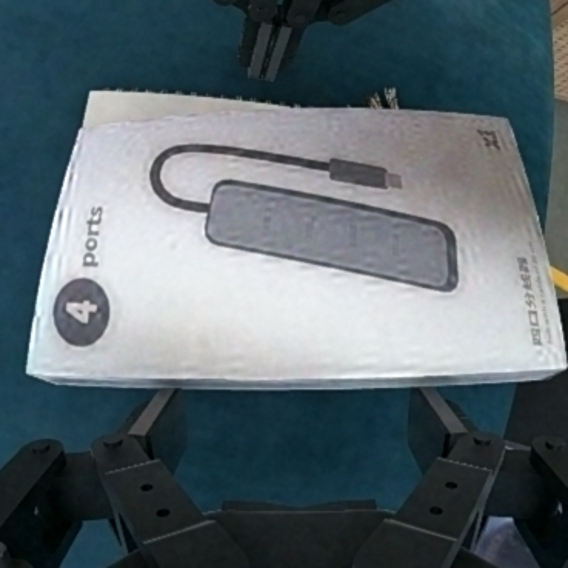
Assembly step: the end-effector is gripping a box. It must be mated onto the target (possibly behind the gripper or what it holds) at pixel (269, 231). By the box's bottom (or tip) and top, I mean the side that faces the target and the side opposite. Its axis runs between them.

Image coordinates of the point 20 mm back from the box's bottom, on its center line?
(299, 223)

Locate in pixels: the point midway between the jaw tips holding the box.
(297, 411)

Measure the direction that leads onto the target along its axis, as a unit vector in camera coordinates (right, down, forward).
[-0.25, 0.06, 0.97]

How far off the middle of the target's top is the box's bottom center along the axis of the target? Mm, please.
Can't tell exactly from this far: probably 51 to 75 mm. A closer look would settle it.

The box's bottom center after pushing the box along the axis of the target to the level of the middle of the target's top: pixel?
(272, 269)

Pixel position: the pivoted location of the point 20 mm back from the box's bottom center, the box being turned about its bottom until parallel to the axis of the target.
(314, 237)

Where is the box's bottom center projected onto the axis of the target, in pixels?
(295, 200)

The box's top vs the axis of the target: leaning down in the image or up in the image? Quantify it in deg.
Up, 15°

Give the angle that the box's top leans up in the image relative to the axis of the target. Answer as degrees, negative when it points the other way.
+15

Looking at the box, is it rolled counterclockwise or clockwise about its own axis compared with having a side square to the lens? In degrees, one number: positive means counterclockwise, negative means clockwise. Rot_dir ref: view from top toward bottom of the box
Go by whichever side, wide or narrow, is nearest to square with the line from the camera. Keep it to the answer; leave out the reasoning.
-1

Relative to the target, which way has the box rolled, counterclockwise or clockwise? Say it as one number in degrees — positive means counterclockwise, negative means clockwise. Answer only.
+1

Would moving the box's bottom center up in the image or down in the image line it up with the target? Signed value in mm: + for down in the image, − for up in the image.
-19.7

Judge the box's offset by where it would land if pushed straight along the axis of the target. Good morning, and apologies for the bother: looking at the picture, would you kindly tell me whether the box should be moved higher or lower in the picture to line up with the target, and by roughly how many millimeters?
Higher, by 19.7 mm

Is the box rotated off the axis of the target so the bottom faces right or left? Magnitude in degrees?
Right, 15°

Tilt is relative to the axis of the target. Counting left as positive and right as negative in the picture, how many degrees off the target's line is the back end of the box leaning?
15°
